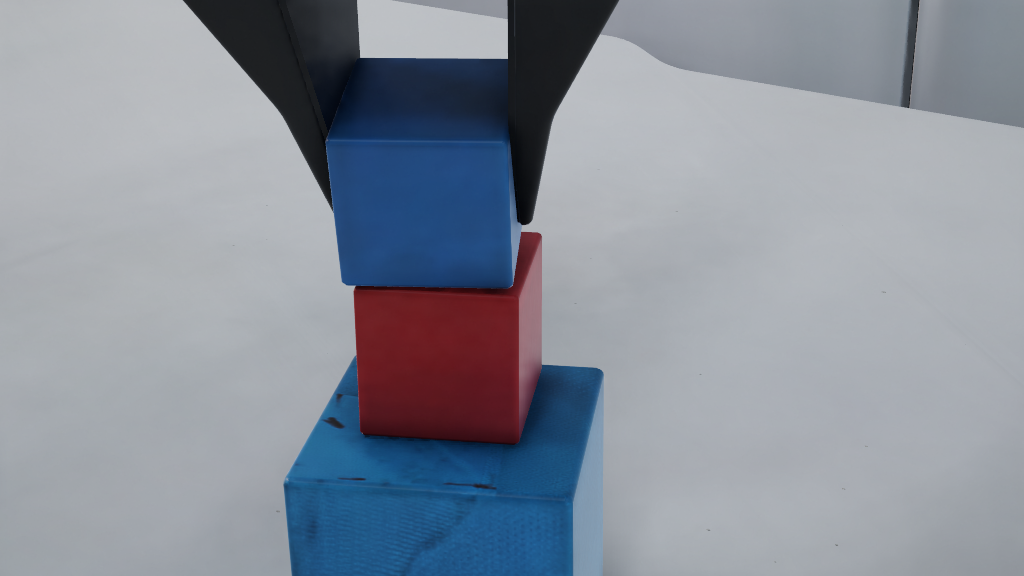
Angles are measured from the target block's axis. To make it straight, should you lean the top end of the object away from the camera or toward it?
away
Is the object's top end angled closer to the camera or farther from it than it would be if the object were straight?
It's angled closer to the camera.
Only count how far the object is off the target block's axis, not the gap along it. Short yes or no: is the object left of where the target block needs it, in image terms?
Yes
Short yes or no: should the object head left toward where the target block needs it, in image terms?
No
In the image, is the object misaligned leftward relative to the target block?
Yes
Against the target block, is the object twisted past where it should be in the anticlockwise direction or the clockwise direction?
anticlockwise
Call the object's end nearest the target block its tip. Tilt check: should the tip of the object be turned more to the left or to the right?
left
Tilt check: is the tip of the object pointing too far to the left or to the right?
right
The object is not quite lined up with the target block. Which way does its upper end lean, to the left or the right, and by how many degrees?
To the left, 2°
